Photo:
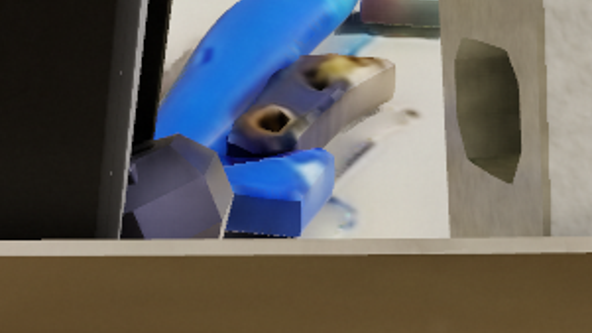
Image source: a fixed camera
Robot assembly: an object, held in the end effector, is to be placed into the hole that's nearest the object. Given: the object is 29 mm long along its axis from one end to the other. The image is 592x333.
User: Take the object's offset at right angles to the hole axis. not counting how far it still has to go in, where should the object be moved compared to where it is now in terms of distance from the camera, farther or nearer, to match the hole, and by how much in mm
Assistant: farther, 2.2 mm
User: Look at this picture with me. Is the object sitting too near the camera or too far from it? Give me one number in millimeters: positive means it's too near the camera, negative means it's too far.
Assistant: +2.2 mm
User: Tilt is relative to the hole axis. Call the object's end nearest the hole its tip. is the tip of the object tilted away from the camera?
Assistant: no
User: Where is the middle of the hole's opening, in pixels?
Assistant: (485, 108)
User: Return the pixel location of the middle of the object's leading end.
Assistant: (219, 185)
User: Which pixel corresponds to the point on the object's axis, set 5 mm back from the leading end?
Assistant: (163, 205)
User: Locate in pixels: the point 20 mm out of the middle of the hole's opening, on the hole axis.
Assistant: (264, 127)
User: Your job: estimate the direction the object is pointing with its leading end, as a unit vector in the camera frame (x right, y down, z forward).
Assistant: [0.94, -0.35, 0.01]
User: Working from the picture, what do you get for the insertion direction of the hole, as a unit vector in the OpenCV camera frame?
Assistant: [0.95, -0.09, 0.28]
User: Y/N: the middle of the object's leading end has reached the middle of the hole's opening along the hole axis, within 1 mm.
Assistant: No
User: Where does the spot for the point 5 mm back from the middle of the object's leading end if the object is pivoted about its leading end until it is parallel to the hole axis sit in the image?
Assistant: (158, 190)
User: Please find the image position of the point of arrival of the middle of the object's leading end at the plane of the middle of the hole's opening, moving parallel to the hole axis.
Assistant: (497, 158)
